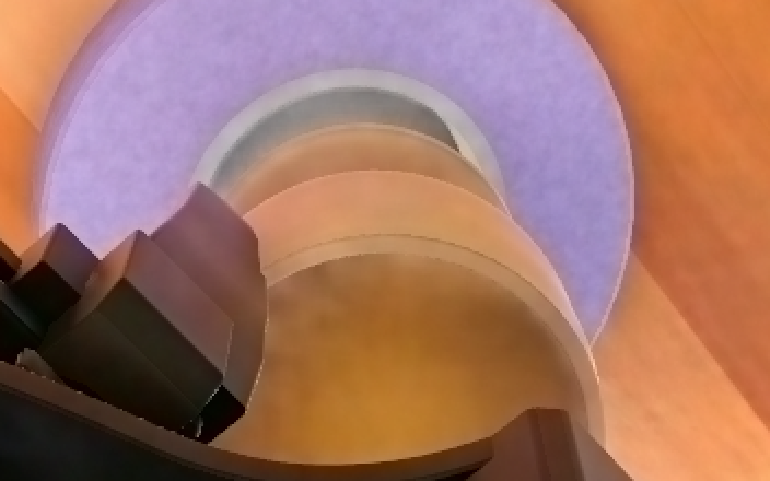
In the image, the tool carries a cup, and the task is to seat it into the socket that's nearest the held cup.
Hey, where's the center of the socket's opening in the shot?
x=345, y=233

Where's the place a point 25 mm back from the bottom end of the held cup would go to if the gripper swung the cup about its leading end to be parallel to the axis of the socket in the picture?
x=411, y=347

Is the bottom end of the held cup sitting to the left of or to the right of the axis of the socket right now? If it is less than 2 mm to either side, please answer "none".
Left

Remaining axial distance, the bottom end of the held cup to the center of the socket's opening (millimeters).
25.7 mm

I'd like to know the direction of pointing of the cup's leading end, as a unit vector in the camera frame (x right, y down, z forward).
[0.03, -0.29, 0.96]

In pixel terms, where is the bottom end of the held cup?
x=361, y=278

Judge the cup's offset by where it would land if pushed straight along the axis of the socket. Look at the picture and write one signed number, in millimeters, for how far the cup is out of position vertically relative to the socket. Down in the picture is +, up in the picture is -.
-2.2 mm

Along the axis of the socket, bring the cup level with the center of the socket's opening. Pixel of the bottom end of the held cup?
x=319, y=220

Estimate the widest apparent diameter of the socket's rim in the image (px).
301

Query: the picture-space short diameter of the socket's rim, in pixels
276

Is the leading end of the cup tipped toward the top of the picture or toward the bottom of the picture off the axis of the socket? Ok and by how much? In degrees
1° down

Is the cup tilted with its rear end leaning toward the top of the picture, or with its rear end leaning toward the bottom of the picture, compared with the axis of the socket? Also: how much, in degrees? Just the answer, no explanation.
1° up

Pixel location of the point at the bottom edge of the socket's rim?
x=342, y=372

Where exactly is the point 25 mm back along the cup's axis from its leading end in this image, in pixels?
x=369, y=344

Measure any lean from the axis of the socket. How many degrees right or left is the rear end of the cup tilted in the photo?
12° left.

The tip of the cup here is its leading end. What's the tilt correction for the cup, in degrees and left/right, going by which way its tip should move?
12° left
